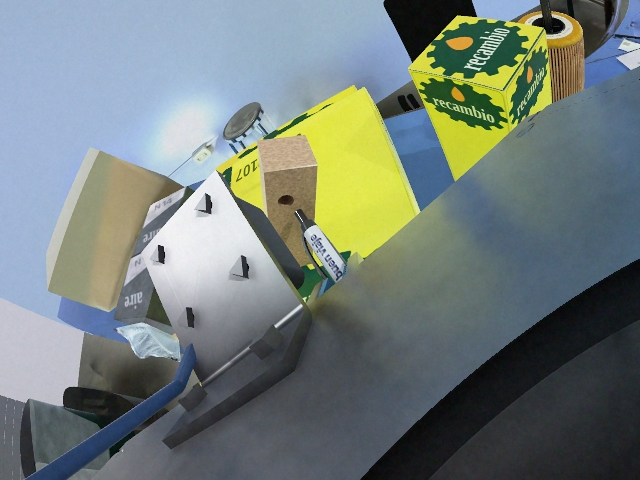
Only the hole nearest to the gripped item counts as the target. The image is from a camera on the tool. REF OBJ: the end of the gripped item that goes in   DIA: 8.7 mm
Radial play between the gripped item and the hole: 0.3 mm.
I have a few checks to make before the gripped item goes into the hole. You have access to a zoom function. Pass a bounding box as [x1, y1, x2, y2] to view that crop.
[240, 170, 340, 270]
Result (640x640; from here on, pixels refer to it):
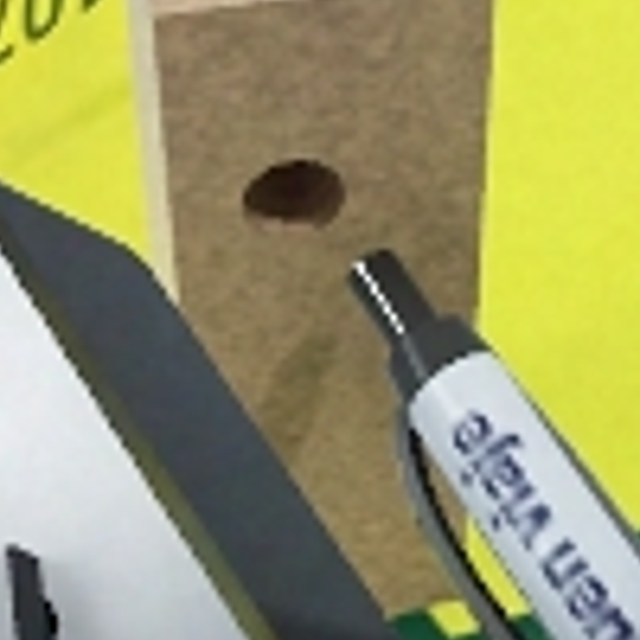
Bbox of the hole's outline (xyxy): [240, 160, 345, 238]
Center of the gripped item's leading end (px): x=371, y=270
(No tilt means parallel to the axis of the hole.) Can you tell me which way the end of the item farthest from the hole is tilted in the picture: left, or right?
Right
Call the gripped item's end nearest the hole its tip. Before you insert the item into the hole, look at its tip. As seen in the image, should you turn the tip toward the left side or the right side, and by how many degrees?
The right side, 15 degrees
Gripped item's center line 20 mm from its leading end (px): x=487, y=434
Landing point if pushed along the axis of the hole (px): x=359, y=228
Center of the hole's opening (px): x=293, y=200
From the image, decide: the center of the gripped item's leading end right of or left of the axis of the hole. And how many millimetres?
4.9 mm right
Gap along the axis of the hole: 5.5 mm
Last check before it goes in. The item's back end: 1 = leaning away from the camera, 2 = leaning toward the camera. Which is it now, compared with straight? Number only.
1
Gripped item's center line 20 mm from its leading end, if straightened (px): x=423, y=440
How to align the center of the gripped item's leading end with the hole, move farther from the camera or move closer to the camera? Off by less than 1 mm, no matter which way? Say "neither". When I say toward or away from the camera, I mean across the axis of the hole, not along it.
Closer
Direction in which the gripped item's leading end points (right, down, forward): [-0.52, -0.73, 0.46]
